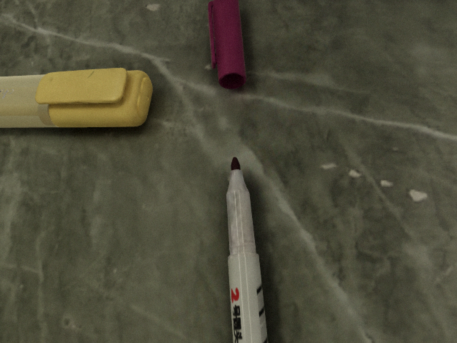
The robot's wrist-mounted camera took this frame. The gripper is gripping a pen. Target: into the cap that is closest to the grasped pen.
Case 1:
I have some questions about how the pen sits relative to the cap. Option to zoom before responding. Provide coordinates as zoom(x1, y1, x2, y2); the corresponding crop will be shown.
zoom(90, 30, 350, 290)
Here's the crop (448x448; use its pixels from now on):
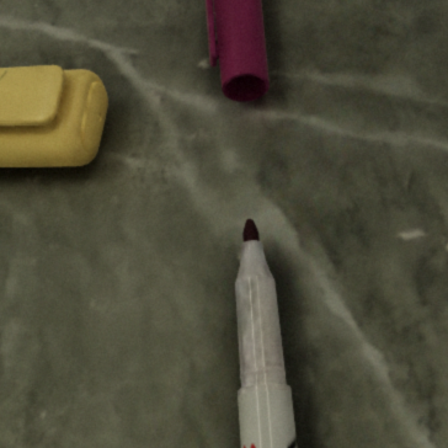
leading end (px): (249, 219)
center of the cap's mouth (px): (245, 88)
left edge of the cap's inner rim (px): (225, 90)
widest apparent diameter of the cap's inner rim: 41 px
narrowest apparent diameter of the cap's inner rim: 25 px
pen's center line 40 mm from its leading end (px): (266, 416)
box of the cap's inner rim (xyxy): [225, 75, 266, 100]
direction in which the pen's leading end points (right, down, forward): [-0.07, -0.91, 0.40]
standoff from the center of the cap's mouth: 34 mm
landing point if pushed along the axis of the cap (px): (237, 84)
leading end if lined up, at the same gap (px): (258, 222)

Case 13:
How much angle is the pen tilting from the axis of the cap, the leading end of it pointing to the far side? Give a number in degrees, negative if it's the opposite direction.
-0.1

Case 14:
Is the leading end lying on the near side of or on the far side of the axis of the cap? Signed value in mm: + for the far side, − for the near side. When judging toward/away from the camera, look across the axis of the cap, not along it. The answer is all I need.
-2

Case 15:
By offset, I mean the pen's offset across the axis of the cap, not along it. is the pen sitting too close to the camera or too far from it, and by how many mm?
too close to the camera, 2 mm
